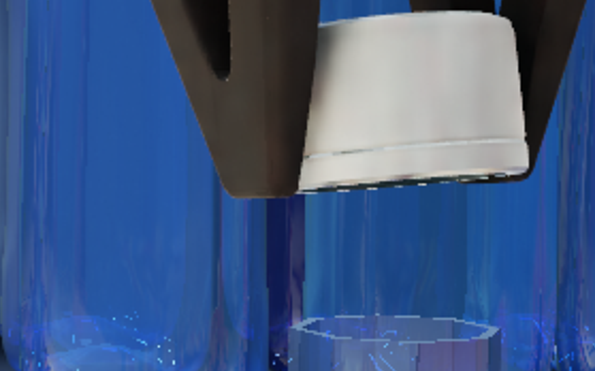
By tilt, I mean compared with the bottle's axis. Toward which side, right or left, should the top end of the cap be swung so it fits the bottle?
right
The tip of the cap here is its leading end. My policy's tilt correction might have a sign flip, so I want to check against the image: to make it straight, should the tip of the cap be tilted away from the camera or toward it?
The tip should be tilted away from the camera.
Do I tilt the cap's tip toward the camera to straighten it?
No.
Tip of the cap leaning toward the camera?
Yes
